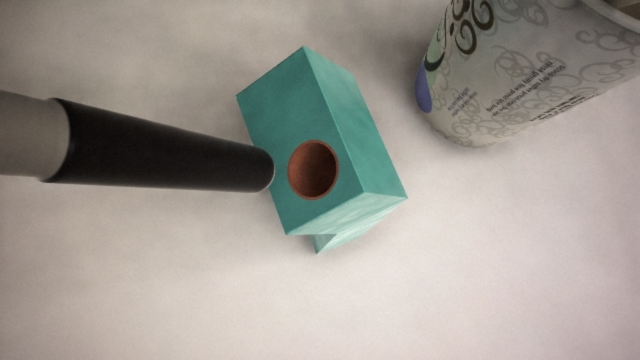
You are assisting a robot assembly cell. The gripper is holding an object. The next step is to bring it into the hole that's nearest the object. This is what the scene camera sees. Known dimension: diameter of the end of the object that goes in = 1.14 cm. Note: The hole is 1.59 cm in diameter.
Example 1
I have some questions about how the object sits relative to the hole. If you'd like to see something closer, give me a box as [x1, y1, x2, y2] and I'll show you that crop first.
[140, 30, 430, 320]
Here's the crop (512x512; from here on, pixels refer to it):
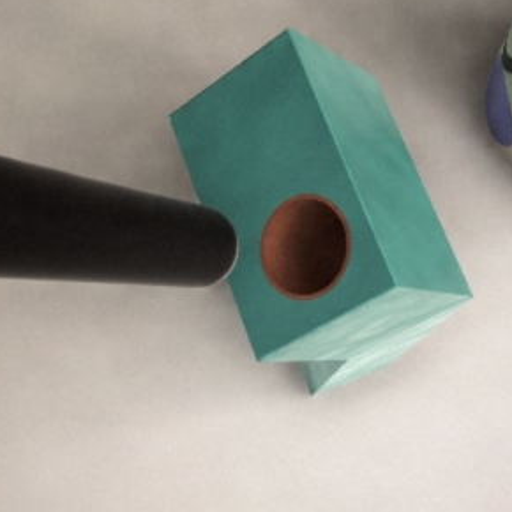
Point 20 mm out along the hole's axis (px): (231, 233)
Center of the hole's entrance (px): (304, 246)
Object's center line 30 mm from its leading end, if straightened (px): (38, 222)
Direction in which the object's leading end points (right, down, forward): [0.50, 0.07, 0.86]
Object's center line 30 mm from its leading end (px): (39, 224)
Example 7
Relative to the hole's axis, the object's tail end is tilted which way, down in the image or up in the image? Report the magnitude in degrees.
0°
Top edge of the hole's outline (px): (312, 198)
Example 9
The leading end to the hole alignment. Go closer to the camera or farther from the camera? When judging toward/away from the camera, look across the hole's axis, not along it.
Farther
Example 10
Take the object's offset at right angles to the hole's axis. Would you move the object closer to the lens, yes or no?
No
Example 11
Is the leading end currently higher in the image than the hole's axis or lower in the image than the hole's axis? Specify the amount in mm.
Lower, 3 mm
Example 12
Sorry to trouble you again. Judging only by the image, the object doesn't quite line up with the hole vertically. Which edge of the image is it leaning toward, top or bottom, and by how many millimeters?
Bottom, 3 mm
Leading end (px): (213, 248)
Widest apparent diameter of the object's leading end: 74 px
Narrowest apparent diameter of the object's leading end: 59 px
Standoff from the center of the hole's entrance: 28 mm
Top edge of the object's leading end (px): (219, 212)
